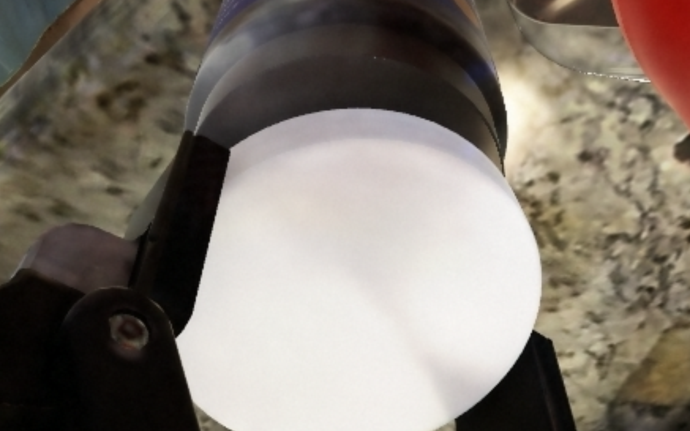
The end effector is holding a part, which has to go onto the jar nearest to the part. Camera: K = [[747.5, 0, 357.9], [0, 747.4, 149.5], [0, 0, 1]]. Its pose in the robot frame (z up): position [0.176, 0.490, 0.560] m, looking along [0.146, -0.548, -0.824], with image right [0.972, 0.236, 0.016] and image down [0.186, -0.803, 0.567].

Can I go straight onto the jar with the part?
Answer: Not yet. Tilt the part's rear end 5° to the left and 8° away from the viewer, pivoting on its leading end. Shift the part 10.9 mm toward the viewer. Then slide it straight on.
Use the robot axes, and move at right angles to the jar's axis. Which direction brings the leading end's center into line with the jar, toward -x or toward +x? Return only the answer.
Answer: -x
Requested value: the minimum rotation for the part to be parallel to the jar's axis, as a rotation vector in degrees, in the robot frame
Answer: [9, -3, 0]
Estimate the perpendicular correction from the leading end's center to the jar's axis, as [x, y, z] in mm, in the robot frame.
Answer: [-2.8, 10.5, 0.0]
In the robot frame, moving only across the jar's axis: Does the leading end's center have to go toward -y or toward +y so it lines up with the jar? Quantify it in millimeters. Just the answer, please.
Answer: +y, 10.5 mm
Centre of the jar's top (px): (345, 198)
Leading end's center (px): (347, 275)
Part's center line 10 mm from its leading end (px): (352, 310)
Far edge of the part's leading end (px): (349, 411)
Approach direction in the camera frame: [-0.02, -0.57, 0.82]
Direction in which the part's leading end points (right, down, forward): [-0.10, -0.44, 0.89]
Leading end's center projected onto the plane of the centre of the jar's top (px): (347, 243)
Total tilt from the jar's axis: 10°
